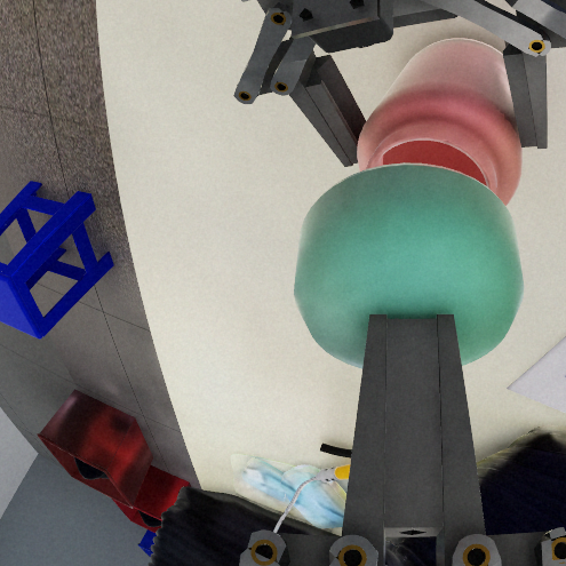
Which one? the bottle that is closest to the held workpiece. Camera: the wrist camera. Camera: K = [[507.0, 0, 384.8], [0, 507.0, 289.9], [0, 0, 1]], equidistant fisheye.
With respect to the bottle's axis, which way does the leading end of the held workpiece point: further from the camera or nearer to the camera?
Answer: Nearer
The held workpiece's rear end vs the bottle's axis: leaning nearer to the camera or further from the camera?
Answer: Further
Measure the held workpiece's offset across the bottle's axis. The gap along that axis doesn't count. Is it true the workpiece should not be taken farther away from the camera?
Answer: No
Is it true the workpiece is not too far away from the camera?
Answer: Yes
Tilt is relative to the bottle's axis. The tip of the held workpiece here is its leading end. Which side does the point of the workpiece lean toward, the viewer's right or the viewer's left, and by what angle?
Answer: The viewer's left, 14°
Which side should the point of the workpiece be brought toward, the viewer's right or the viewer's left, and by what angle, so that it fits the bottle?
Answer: The viewer's right, 14°
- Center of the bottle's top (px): x=428, y=192
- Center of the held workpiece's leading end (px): x=408, y=243
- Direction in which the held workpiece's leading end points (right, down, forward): [0.02, -0.78, 0.63]
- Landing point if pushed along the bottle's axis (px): x=431, y=174
